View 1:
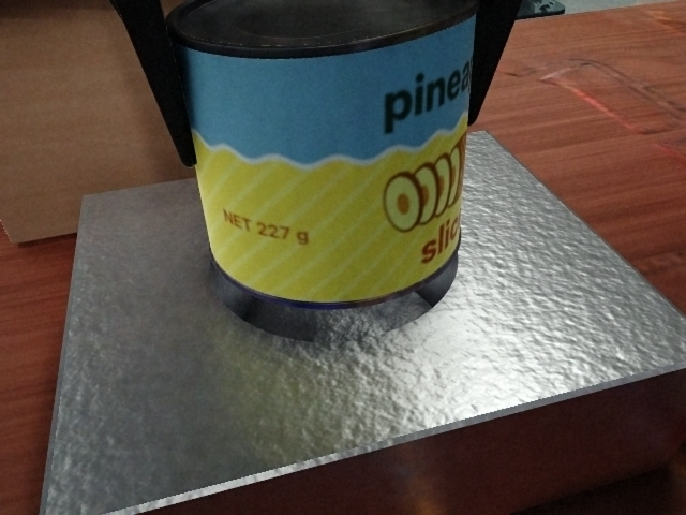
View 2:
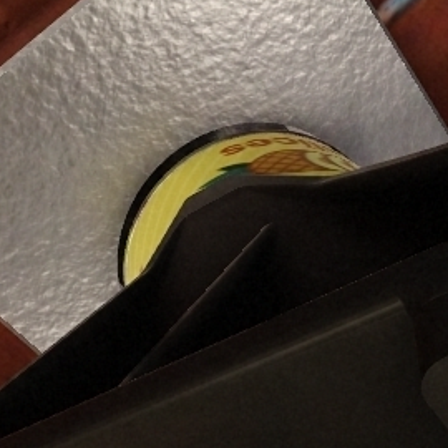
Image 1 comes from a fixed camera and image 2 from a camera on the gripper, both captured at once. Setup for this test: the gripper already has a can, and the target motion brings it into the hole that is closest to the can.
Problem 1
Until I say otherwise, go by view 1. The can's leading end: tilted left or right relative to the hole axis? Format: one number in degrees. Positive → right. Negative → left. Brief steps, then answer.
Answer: Leading end at x=334, y=230
50 mm back along its center line: x=324, y=29
If it were straight, that would be at x=324, y=34
The difference has a component of 0.3 px left
At about 4.78 px/mm, that's 0.3 / 4.78 = 0.1 mm
Its rear end leans asin(0.1 / 50) = 0° that way
Answer: 0

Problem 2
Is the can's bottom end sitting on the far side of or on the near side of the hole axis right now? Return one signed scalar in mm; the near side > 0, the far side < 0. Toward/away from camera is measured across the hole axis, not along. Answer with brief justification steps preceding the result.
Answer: View 1: leading end at x=334, y=230, hole at x=334, y=252
View 2: leading end at x=259, y=260, hole at x=250, y=251
Let g be the gap along the axis, d the offset away from view 1's camera, and s the offset to the right in view 1
s ≈ 0.5 mm
In view 1 it looks 5.5 mm out along the axis: 0.79 g + 0.61 d = 5.5
In view 2 it looks 0.0 mm across the axis (right is positive): -0.96 d + 0.28 s = 0.0
Solving: g = 6.8 mm, d = 0.1 mm
Answer: -0.1

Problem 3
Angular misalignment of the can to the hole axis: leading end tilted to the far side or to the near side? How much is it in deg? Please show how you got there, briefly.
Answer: If it were straight, the can would be seen about 54° from end-on
It's seen about 58° from end-on
Its rear end leans 58 - 54 = 4° to the far side, so its leading end points to the near side
Answer: 4° to the near side

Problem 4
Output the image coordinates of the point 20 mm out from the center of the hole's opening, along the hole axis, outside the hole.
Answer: x=330, y=187

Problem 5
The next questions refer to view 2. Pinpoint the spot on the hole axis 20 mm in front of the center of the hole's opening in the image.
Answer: x=280, y=283

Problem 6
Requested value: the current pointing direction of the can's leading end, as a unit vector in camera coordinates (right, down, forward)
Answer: [-0.28, -0.32, 0.91]

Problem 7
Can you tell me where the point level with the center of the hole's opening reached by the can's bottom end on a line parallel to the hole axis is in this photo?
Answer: x=249, y=250

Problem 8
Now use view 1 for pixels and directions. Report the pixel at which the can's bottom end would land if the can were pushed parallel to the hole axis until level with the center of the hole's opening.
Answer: x=335, y=251

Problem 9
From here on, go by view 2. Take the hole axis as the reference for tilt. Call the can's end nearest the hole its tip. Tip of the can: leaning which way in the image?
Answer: Right

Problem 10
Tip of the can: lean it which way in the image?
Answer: Left
